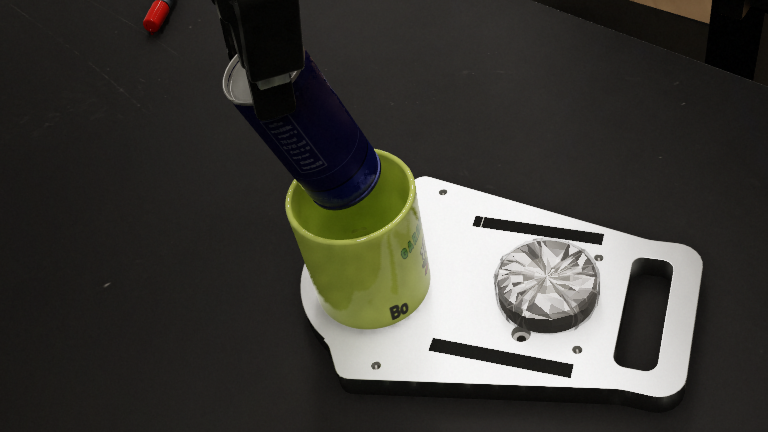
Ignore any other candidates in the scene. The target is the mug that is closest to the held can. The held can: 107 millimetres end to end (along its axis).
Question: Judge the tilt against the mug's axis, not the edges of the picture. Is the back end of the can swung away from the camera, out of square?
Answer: No
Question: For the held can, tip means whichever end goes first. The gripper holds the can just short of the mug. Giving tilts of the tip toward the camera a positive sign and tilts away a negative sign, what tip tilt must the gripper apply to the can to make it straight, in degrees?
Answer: +3°
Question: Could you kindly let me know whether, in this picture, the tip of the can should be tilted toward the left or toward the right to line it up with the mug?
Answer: The tip should be tilted toward the left.
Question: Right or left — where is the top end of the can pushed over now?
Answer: It is pushed over to the left.
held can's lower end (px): (345, 177)
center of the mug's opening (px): (349, 192)
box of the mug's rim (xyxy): [290, 150, 409, 239]
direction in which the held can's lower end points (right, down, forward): [0.40, 0.54, 0.74]
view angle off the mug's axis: 45°
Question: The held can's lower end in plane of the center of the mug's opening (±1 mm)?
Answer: no
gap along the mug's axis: 14.4 mm
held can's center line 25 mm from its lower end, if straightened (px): (337, 149)
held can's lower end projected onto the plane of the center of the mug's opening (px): (349, 193)
